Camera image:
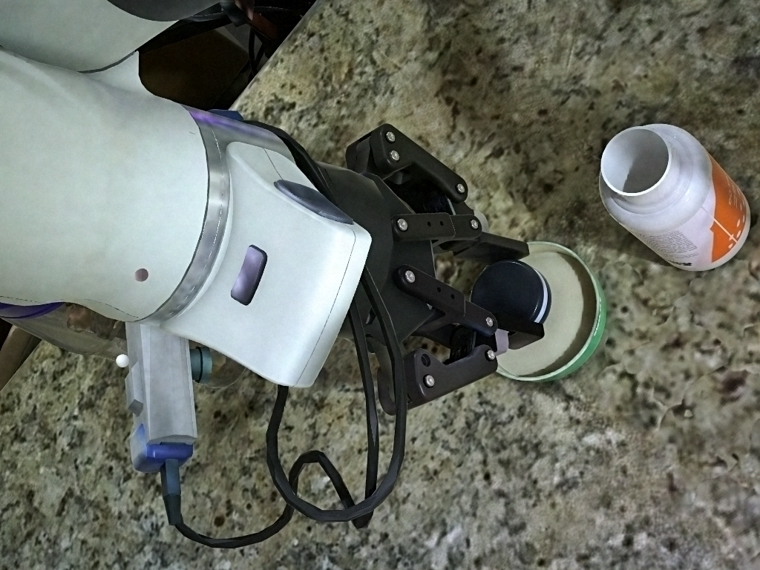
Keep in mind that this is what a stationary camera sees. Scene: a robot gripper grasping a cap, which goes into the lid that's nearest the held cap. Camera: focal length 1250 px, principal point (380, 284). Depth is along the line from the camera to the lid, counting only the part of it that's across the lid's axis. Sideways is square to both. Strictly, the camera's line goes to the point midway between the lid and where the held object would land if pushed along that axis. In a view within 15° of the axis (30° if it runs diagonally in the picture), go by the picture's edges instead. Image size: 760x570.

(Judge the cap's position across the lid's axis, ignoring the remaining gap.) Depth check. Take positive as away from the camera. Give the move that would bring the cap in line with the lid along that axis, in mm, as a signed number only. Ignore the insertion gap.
-8.5
